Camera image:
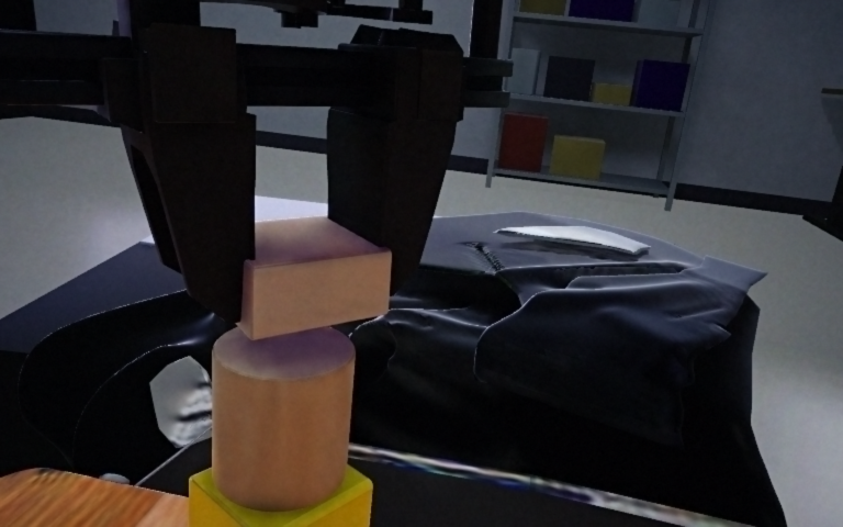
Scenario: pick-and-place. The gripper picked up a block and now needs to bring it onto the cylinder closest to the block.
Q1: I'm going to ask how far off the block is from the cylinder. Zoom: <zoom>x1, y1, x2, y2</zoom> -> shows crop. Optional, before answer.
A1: <zoom>110, 110, 430, 430</zoom>
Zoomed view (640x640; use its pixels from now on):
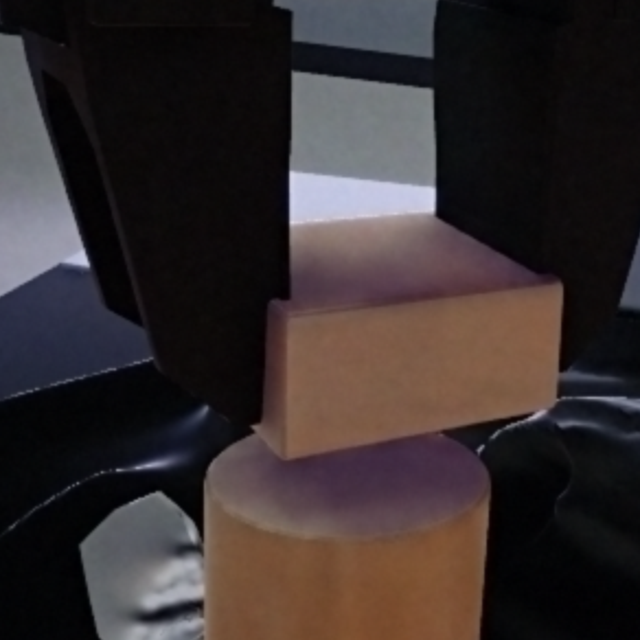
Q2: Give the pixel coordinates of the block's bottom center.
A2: [367, 384]
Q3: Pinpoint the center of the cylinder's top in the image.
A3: [351, 471]
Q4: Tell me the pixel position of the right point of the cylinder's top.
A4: [491, 473]
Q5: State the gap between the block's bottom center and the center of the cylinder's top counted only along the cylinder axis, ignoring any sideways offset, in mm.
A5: 7 mm
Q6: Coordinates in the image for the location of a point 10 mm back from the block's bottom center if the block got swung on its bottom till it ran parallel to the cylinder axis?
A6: [371, 295]
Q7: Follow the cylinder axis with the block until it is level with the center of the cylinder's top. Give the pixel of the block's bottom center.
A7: [364, 447]
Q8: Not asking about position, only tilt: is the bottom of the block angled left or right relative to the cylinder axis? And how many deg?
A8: right, 1°
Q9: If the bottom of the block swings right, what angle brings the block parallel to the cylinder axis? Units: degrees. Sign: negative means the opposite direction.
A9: -1
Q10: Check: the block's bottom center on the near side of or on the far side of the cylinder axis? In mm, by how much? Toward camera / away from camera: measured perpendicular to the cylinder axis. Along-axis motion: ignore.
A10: far side, 6 mm
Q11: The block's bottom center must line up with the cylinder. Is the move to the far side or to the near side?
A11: near side
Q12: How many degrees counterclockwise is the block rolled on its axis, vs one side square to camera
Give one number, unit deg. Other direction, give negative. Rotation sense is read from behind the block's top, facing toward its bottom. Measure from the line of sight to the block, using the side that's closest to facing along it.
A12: 25
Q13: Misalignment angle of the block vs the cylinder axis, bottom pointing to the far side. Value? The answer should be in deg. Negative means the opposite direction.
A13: 1
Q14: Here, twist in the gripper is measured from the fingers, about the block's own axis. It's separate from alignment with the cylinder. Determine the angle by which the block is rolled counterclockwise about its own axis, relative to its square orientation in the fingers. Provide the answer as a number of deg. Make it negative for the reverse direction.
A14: 1
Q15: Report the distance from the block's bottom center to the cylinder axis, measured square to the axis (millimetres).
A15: 6 mm
